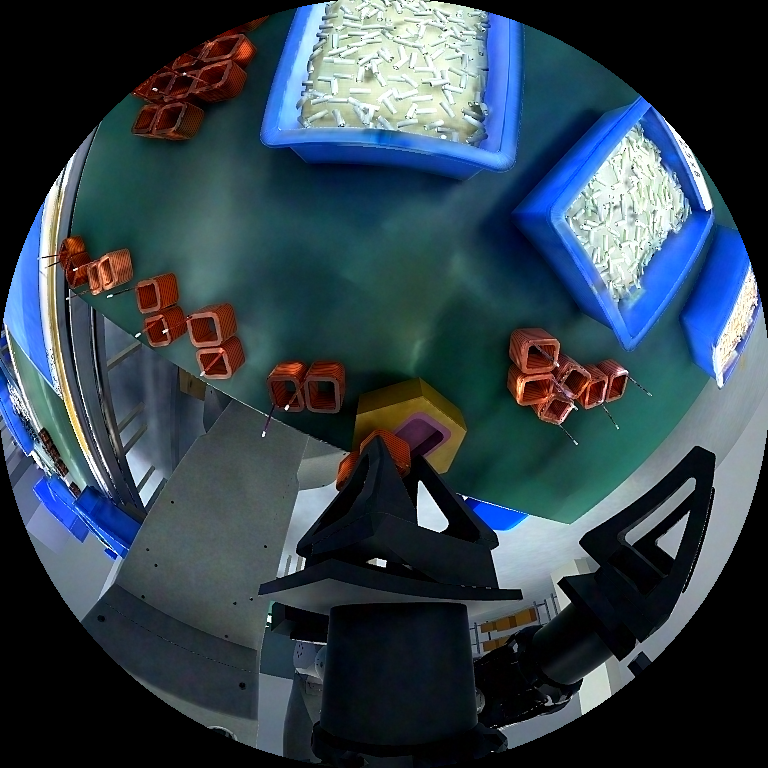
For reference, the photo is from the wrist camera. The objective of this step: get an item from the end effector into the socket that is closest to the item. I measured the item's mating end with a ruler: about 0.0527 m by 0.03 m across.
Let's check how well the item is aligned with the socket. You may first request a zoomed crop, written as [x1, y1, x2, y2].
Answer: [290, 300, 540, 550]
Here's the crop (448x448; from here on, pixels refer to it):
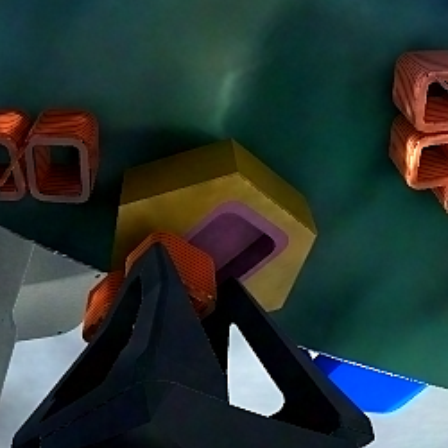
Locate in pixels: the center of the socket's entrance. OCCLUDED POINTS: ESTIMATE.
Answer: (209, 264)
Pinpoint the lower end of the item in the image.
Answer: (148, 280)
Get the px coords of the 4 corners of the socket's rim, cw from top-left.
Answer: (139, 281), (227, 206), (281, 245), (193, 311)
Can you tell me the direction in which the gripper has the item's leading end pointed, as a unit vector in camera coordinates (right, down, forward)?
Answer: [0.00, -0.52, 0.86]
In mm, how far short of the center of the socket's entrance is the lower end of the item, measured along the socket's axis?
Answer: 7.7 mm
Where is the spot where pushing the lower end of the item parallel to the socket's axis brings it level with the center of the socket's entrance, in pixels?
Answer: (149, 267)
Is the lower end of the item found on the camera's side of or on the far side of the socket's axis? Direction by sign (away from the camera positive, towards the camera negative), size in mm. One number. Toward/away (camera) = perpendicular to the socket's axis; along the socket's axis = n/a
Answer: 1.3
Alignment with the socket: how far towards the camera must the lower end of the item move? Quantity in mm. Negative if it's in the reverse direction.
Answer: 1.3
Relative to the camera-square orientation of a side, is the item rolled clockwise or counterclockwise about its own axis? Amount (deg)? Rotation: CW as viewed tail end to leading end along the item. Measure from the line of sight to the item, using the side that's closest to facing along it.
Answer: clockwise, 36 deg
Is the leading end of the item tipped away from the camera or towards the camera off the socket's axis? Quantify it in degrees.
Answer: 0 deg
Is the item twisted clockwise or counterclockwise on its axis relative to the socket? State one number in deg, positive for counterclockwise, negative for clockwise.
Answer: 1
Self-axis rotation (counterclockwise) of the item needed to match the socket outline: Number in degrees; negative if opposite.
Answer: -1
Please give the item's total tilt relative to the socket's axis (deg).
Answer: 1 deg
